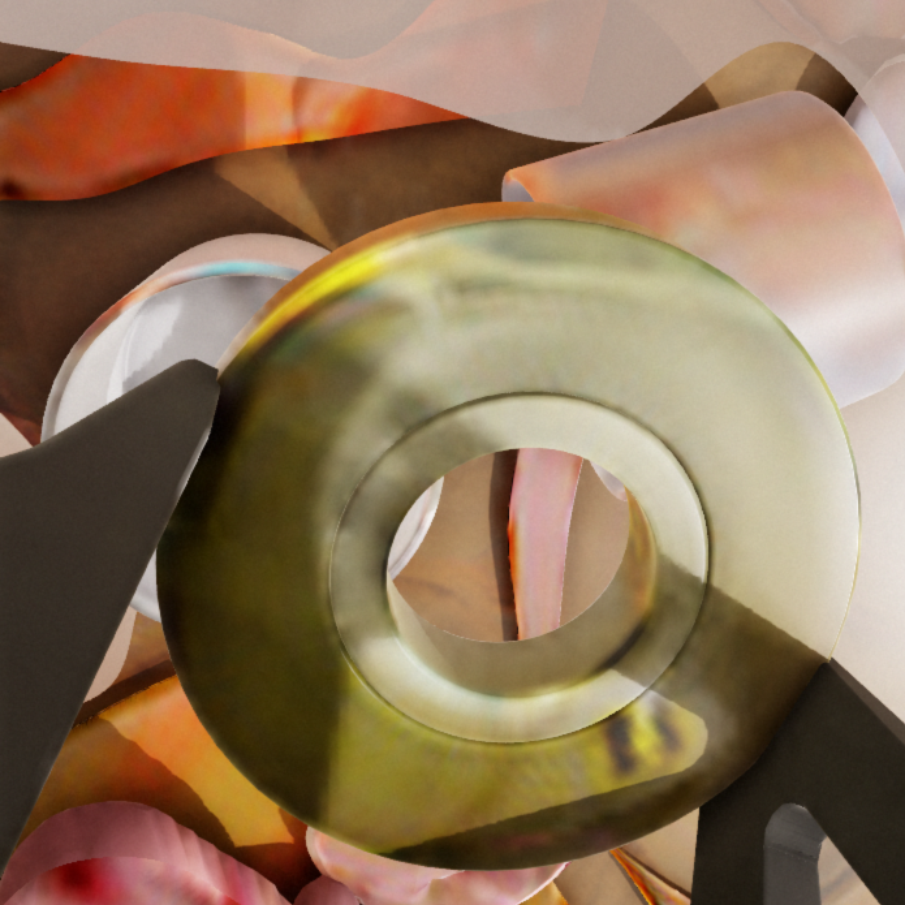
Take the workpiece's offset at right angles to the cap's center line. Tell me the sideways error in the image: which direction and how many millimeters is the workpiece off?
Right, 24.2 mm

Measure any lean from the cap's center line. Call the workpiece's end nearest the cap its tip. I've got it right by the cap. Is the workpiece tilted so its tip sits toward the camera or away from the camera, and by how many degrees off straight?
Tip toward the camera, 2°

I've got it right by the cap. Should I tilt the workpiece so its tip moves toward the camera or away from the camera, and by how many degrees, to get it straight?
Tip away from the camera, 2°

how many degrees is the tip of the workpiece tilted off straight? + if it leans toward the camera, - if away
+2°

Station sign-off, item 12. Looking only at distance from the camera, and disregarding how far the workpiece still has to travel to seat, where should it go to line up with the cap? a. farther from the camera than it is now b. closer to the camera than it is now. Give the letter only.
a

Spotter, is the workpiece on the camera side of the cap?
Yes
